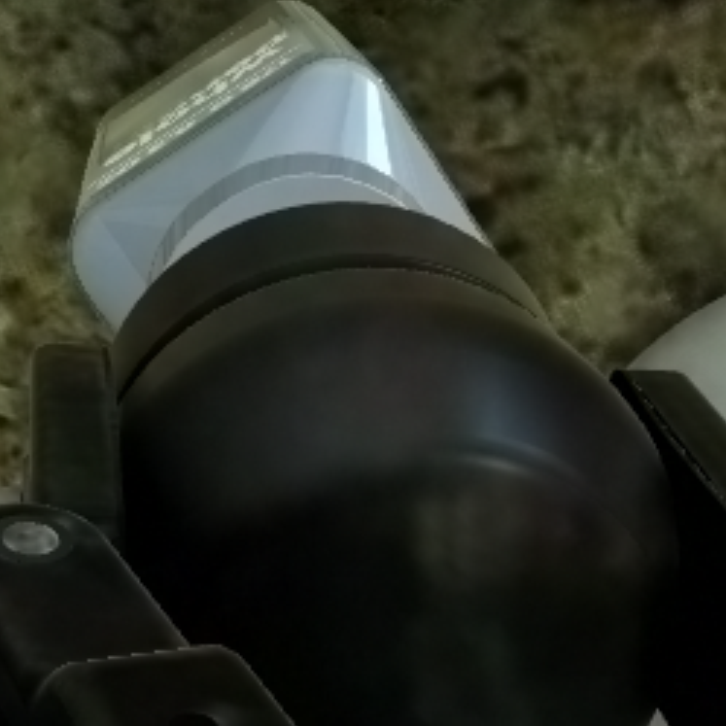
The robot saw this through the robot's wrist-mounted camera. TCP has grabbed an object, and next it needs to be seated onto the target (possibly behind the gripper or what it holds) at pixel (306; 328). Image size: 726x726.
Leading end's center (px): (326, 412)
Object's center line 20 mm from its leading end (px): (358, 523)
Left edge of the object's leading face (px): (92, 414)
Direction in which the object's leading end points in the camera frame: [0.02, -0.45, 0.89]
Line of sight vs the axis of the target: 16°
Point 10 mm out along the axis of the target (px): (312, 348)
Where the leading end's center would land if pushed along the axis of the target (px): (287, 279)
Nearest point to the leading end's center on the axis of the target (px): (351, 475)

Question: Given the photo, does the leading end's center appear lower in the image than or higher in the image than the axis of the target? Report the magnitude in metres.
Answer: 0.0068 m higher

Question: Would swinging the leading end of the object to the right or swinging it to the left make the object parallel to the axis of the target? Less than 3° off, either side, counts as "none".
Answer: Right

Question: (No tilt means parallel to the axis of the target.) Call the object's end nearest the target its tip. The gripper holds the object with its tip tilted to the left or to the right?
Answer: The tip is tilted to the left.

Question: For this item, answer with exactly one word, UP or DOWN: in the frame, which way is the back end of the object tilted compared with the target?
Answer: DOWN

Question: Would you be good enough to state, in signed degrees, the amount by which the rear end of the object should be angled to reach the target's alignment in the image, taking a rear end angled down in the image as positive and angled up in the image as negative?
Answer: -13°
